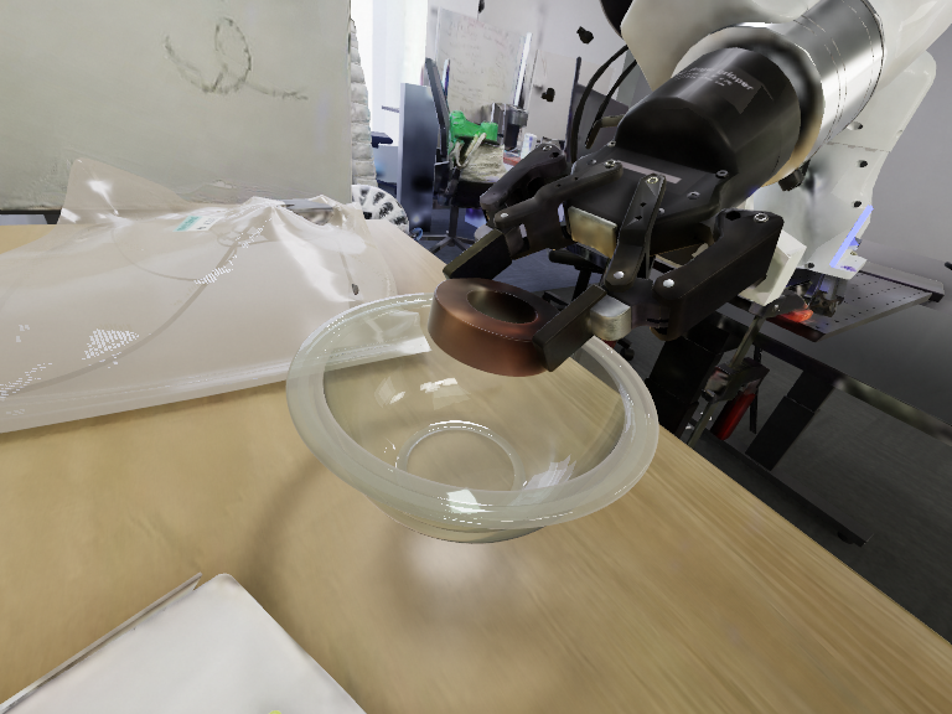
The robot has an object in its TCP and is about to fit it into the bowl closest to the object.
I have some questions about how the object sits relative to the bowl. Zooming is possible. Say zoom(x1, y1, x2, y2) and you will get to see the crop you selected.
zoom(150, 90, 700, 640)
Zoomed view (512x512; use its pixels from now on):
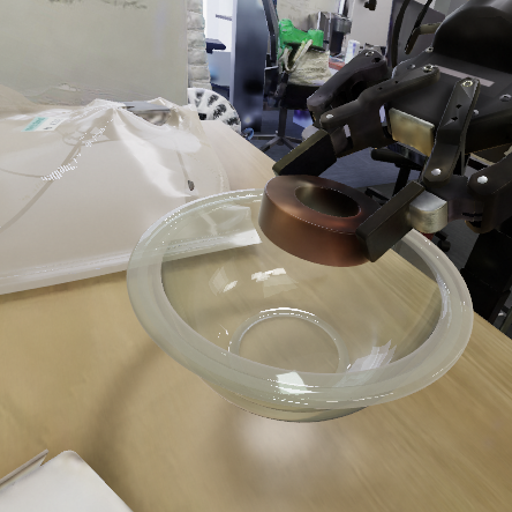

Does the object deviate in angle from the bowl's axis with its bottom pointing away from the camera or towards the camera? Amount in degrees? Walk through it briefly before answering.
Bottom at [318, 231]
10 mm back along its center line: [323, 215]
If it were straight, that would be at [321, 215]
The difference has a component of 0.4 px away from the camera
At about 0.87 px/mm, that's 0.4 / 0.87 = 0.5 mm
Its back end leans asin(0.5 / 10) = 3° that way, so its bottom points towards the camera
So: 3° towards

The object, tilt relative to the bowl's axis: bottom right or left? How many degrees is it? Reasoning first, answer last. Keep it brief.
Bottom at [318, 231]
10 mm back along its center line: [323, 215]
If it were straight, that would be at [321, 215]
The difference has a component of 2.0 px right
At about 1.91 px/mm, that's 2.0 / 1.91 = 1.0 mm
Its back end leans asin(1.0 / 10) = 6° that way, so its bottom points left
So: 6° left

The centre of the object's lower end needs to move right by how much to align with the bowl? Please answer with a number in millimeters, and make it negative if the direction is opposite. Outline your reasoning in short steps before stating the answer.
Bottom at [318, 231], bowl at [306, 255]
Gap along the axis ≈ 13.3 mm
Pushed straight in, it lands at [314, 252]
Its miss has a component of 7.4 px right
Scale that way ≈ 1.82 px/mm
Offset = 7.4 / 1.82 = 4.1 mm
So: -4.1

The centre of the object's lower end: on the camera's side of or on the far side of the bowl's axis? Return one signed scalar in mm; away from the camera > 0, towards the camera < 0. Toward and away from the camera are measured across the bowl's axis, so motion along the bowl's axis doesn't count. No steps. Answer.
+5.0

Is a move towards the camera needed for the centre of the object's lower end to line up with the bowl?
Yes
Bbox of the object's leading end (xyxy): [257, 203, 376, 268]
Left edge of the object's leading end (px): [258, 215]
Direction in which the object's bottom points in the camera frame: [-0.24, 0.83, 0.49]
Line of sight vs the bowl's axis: 57°
